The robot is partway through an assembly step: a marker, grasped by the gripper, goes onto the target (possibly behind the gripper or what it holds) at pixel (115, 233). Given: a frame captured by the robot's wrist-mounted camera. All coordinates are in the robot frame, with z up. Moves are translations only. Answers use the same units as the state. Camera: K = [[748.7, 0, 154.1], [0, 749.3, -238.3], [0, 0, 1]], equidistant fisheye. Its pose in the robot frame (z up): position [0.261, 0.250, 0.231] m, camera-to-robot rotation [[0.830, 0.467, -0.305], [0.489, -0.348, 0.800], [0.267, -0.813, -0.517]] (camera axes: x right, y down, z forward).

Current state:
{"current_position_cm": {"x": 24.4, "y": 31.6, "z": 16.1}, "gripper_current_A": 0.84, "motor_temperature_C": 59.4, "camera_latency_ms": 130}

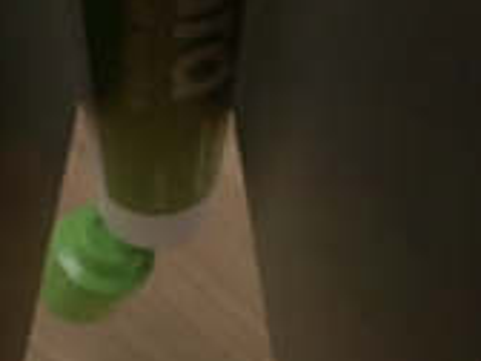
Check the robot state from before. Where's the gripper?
{"x": 24.4, "y": 31.6, "z": 16.1}
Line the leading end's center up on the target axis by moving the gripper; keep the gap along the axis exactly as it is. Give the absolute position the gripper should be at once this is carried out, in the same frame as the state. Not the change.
{"x": 24.2, "y": 31.1, "z": 16.1}
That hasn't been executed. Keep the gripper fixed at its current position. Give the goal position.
{"x": 24.4, "y": 31.6, "z": 16.1}
